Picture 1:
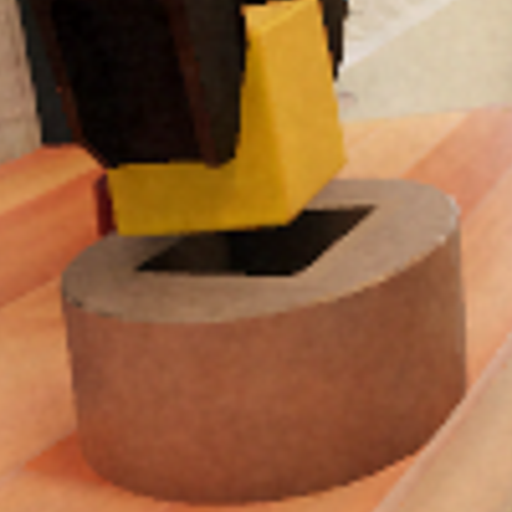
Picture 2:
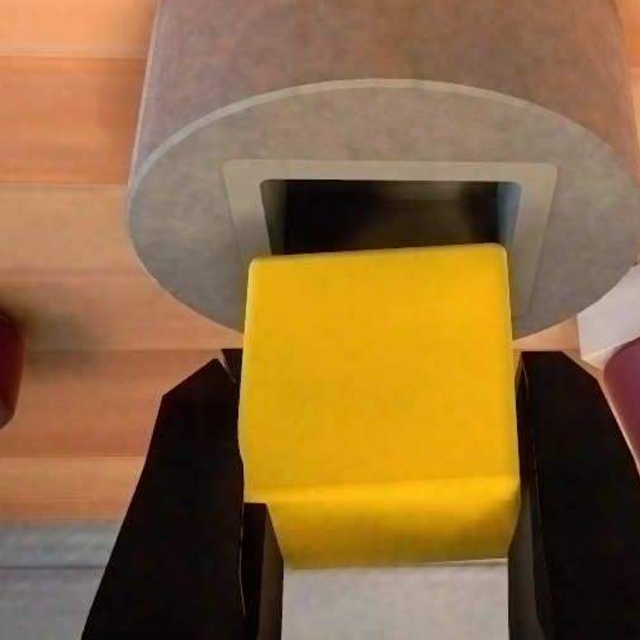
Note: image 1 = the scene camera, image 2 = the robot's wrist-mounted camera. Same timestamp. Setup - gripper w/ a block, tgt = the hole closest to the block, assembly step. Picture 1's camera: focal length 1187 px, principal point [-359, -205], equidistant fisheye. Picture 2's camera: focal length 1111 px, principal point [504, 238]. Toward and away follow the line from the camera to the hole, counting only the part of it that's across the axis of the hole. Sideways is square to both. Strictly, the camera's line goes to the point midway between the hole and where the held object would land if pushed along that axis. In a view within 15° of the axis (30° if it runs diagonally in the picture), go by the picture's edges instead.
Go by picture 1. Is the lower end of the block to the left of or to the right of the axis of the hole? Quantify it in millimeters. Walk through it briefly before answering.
Leading end at [237, 203], hole at [257, 240]
Gap along the axis ≈ 6.3 mm
Pushed straight in, it lands at [241, 240]
Its miss has a component of 15.8 px left
Scale that way ≈ 6.22 px/mm
Offset = 15.8 / 6.22 = 2.5 mm
Answer: 2.5 mm left

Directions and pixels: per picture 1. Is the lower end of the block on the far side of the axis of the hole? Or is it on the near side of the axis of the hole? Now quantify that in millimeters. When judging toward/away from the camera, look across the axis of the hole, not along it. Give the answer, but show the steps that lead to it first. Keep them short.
Picture 1: leading end at [237, 203], hole at [257, 240]
Picture 2: leading end at [391, 303], hole at [392, 248]
Let g be the gap along the axis, d the offset away from picture 1's camera, and s the offset to the right in picture 1
s ≈ -2.5 mm
In picture 1 it looks 6.5 mm out along the axis: 0.95 g + 0.3 d = 6.5
In picture 2 it looks 0.0 mm across the axis (right is positive): -0.85 d - 0.52 s = 0.0
Solving: g = 6.4 mm, d = 1.5 mm
Answer: 1.5 mm to the far side

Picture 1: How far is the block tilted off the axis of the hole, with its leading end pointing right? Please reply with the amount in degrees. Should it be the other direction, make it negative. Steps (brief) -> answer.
Leading end at [237, 203]
10 mm back along its center line: [227, 142]
If it were straight, that would be at [228, 142]
The difference has a component of 1.6 px left
At about 6.26 px/mm, that's 1.6 / 6.26 = 0.3 mm
Its tail end leans asin(0.3 / 10) = 2° that way, so its leading end points right
Answer: 2

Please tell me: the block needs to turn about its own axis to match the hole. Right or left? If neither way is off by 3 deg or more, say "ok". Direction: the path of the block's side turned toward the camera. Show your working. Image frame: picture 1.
Across its leading end, its midline runs from [157, 210] to [322, 193]
Matched to the hole, that would run from [162, 206] to [317, 197]
So it's rolled about 7° right
Answer: left

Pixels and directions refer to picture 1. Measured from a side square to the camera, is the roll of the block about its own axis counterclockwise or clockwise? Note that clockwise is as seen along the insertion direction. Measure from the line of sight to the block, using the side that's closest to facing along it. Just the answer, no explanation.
clockwise
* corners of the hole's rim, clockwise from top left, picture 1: [128, 272], [225, 210], [379, 205], [297, 276]
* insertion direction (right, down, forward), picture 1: [0.18, 0.97, -0.16]
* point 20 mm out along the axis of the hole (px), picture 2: [391, 394]
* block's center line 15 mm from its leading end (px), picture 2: [391, 416]
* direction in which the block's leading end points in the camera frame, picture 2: [-0.05, -0.86, 0.50]
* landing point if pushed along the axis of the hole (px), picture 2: [392, 260]

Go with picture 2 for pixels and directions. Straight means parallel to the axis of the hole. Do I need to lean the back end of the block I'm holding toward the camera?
Yes.
